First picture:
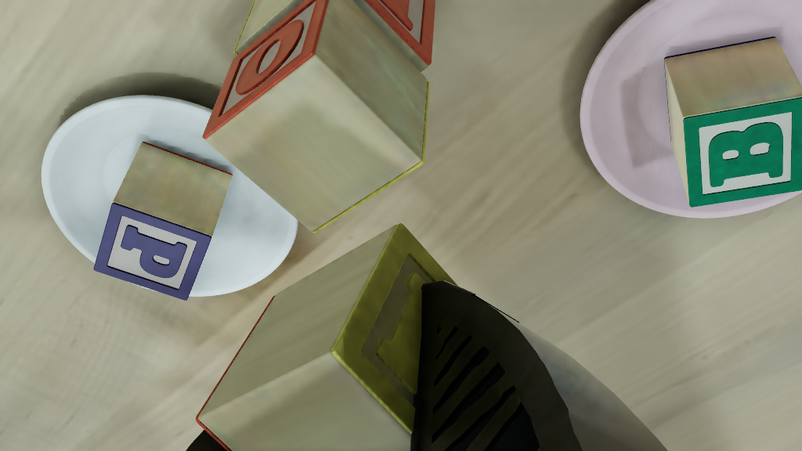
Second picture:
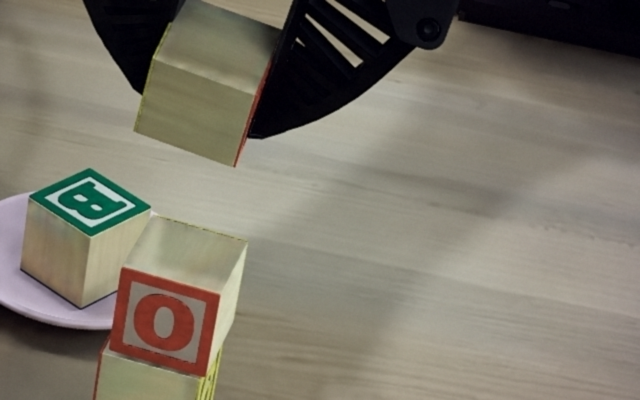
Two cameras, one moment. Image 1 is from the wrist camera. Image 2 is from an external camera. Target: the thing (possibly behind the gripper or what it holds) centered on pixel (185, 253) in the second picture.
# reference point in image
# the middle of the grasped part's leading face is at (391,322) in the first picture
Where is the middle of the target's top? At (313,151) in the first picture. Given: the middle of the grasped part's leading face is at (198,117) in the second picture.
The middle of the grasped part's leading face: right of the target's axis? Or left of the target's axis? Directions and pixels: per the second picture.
left

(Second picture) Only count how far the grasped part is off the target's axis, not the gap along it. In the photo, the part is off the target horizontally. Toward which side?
The left side

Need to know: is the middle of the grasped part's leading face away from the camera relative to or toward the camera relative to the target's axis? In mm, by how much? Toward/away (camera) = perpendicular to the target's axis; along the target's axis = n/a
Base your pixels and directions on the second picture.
away, 19.3 mm

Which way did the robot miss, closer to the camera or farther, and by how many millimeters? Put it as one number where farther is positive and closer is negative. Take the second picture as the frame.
+19.3 mm

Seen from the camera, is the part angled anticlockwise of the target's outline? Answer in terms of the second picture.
Yes

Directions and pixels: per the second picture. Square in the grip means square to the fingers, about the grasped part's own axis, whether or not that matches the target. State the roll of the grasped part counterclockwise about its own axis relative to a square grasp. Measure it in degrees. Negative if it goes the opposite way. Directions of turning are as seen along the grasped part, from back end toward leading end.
1.5

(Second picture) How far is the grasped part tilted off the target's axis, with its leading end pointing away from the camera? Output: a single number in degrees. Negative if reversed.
13.2

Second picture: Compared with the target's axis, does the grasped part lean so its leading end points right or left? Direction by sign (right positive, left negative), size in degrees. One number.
-4.8

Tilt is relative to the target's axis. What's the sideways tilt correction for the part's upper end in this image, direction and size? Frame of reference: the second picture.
Left, 4.8°

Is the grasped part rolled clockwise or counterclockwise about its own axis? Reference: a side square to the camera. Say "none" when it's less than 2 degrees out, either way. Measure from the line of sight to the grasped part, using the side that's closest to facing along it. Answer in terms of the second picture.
clockwise
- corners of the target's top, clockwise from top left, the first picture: (199,138), (312,50), (425,163), (313,235)
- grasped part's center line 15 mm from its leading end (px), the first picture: (362,386)
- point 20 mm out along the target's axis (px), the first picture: (296,220)
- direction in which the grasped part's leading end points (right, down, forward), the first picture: [0.29, -0.57, 0.77]
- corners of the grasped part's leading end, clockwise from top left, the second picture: (163,67), (262,103), (234,169), (132,132)
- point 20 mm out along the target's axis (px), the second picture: (195,194)
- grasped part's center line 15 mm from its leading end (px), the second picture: (209,79)
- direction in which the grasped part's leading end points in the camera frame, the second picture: [-0.24, 0.67, 0.70]
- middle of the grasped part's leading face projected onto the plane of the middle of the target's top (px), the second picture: (182,215)
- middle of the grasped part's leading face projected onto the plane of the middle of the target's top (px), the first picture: (403,195)

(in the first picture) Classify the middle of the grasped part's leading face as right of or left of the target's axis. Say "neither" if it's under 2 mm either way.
right
